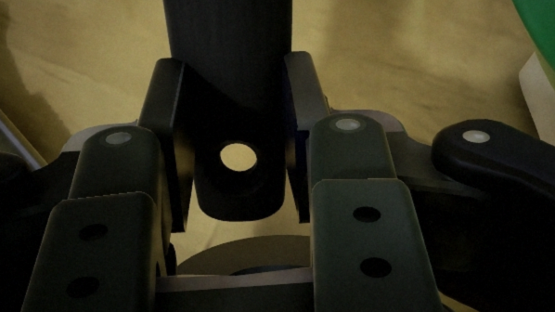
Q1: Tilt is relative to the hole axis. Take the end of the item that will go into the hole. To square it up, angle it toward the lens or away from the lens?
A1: Toward the lens
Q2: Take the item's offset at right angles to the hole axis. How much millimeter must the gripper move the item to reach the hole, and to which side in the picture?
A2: 8.0 mm to the right
